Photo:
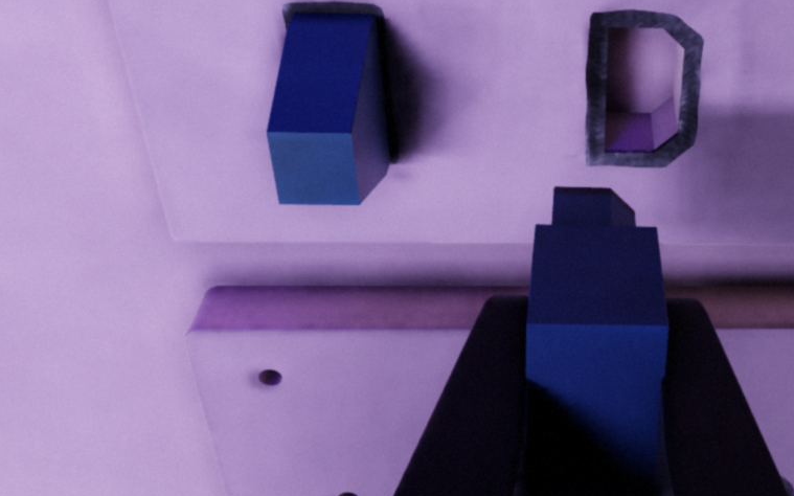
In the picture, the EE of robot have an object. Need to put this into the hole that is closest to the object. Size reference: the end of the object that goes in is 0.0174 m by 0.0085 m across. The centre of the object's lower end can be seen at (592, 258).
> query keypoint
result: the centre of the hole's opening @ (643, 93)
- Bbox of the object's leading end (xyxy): [550, 186, 634, 325]
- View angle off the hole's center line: 33 degrees
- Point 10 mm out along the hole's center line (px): (647, 139)
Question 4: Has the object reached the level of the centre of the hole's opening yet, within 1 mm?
No
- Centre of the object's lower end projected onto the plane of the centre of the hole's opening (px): (591, 130)
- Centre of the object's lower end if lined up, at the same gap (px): (654, 216)
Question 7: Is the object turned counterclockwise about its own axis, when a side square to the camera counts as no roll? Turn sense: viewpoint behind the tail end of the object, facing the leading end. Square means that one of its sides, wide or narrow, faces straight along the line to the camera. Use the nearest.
No
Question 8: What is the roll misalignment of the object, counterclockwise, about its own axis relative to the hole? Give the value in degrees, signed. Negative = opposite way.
-1
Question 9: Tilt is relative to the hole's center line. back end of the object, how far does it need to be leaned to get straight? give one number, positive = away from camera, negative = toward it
+9°
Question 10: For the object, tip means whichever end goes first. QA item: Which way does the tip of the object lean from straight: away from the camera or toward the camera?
The tip leans 9° away from the camera.
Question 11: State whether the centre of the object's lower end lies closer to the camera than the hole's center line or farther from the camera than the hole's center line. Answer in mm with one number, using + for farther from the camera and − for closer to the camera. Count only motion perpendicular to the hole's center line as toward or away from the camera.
5.3
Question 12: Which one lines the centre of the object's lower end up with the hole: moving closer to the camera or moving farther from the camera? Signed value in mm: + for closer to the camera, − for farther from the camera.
5.3
